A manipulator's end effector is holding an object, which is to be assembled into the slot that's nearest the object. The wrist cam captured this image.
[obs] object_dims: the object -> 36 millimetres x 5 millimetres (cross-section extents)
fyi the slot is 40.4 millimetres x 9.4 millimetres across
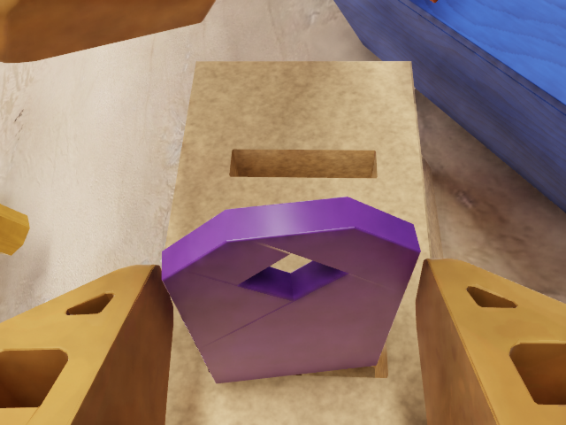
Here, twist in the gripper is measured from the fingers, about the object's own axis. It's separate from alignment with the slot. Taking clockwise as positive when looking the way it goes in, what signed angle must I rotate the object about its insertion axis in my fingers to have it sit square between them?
7°

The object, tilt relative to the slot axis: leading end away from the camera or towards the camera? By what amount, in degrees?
1° towards

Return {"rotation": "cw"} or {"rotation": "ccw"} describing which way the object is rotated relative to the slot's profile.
{"rotation": "ccw"}

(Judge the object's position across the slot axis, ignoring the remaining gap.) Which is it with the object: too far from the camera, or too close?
Too close to the camera, 2.5 mm.

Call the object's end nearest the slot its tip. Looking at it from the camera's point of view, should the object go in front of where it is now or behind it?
behind

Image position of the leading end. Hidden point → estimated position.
[295, 363]

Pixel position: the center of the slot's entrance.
[297, 354]

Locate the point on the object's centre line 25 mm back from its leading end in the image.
[293, 324]

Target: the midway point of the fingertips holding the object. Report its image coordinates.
[295, 277]

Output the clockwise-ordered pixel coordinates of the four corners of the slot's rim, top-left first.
[212, 331], [386, 336], [388, 378], [207, 372]

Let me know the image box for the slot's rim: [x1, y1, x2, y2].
[207, 331, 388, 378]

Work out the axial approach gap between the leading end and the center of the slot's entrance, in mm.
1.4

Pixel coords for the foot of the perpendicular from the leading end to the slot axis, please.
[297, 352]

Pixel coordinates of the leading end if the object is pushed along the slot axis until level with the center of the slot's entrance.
[295, 365]

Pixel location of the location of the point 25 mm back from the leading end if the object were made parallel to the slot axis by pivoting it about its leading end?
[292, 326]
